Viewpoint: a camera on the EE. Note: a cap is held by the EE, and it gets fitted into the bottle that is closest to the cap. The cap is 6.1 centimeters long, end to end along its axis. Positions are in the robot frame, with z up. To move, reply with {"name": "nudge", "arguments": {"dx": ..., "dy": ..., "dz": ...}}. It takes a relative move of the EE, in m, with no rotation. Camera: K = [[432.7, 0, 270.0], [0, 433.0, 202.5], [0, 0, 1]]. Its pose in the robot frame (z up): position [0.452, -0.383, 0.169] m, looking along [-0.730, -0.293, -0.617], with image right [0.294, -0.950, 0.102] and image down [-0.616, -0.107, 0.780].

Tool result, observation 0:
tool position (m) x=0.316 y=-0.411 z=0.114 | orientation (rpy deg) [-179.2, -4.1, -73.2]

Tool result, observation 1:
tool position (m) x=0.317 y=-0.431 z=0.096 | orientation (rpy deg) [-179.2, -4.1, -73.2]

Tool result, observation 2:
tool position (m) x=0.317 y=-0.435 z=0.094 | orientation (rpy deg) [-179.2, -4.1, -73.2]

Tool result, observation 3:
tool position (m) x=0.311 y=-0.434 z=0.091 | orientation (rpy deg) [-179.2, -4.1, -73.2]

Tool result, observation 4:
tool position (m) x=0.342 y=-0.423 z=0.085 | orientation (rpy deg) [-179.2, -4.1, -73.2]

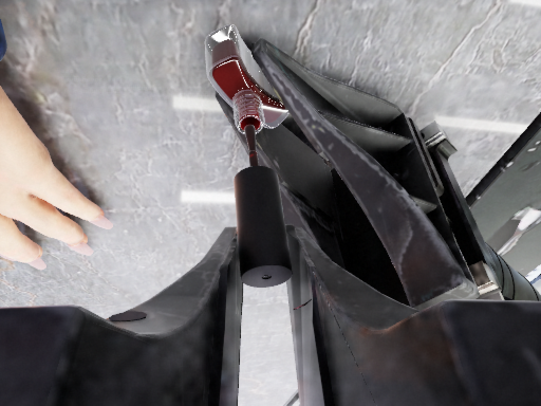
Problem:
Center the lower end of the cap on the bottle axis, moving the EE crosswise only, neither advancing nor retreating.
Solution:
{"name": "nudge", "arguments": {"dx": -0.004, "dy": -0.002, "dz": 0.000}}

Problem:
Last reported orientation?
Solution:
[-179.2, -4.1, -73.2]

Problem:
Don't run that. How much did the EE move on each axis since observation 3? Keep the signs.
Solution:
x=0.031 y=0.011 z=-0.006
